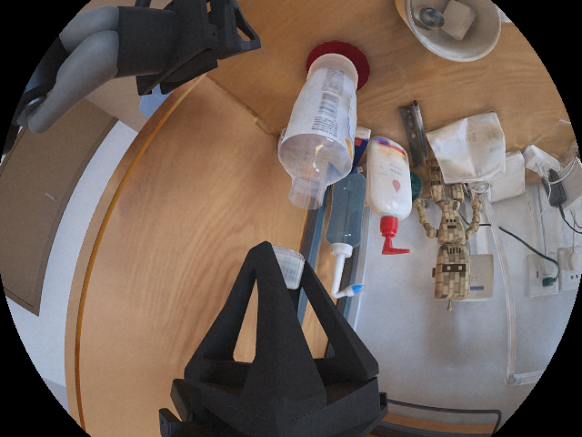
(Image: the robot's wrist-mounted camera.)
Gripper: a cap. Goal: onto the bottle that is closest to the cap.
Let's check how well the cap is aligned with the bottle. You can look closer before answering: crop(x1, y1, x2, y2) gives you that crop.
crop(250, 130, 380, 260)
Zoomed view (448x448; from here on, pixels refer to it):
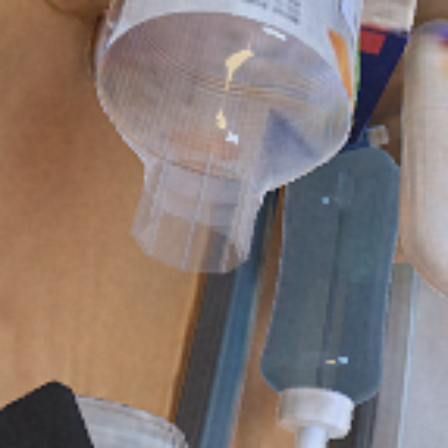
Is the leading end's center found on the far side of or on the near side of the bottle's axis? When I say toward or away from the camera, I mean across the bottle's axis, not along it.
near side
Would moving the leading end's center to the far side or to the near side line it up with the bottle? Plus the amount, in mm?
far side, 9.3 mm
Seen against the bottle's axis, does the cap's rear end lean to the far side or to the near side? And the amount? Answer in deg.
0°
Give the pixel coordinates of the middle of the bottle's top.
(188, 246)
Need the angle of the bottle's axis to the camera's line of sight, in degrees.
63°
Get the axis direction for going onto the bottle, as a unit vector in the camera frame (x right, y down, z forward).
[0.23, -0.90, 0.37]
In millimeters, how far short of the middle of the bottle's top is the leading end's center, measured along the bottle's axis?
39.8 mm
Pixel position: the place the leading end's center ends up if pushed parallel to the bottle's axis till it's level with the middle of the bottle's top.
(159, 215)
